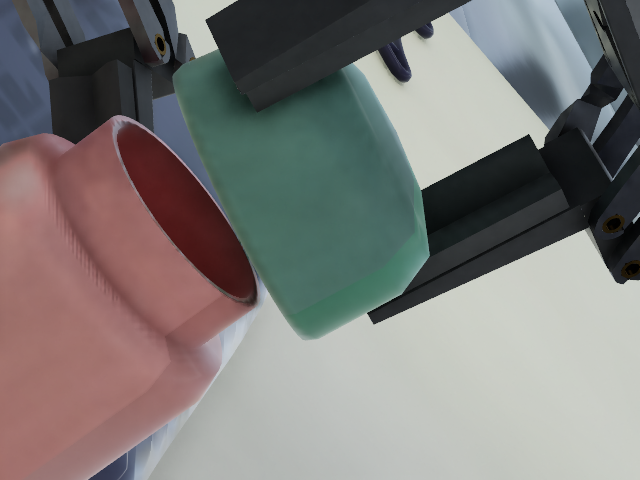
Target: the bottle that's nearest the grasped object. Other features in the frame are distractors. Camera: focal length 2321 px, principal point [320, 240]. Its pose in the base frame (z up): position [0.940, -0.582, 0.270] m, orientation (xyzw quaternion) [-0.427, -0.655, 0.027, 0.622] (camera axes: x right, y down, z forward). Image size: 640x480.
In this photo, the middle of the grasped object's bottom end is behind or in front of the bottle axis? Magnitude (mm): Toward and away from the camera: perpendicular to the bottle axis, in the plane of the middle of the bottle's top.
behind, 6.3 mm
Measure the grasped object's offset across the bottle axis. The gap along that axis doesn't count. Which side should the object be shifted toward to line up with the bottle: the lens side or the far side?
the lens side
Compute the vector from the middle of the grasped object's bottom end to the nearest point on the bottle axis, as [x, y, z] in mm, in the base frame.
[2.3, -9.0, 0.0]
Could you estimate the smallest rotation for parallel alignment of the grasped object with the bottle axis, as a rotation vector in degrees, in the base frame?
[13, 2, 0]
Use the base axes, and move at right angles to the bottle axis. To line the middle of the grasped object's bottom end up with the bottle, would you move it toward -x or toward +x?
+x
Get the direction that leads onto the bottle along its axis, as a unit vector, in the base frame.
[0.00, 0.00, -1.00]
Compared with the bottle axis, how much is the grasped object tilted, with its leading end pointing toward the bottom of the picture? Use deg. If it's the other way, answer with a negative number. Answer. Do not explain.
-10
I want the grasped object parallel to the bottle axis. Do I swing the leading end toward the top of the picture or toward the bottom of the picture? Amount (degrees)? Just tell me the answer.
down, 10°
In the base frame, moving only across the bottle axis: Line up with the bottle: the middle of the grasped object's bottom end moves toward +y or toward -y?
-y
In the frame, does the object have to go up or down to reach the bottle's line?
It has to go up in the frame.
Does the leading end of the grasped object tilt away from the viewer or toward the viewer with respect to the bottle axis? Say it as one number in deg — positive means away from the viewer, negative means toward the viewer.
-8
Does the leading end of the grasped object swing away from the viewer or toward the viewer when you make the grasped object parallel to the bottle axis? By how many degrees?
away, 8°
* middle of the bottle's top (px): [186, 211]
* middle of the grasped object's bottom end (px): [240, 207]
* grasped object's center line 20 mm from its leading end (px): [316, 170]
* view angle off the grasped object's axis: 84°
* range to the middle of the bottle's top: 54.6 cm
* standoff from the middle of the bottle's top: 9.7 mm
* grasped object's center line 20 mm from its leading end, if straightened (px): [307, 158]
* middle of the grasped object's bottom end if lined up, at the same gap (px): [218, 187]
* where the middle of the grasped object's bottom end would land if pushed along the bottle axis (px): [208, 230]
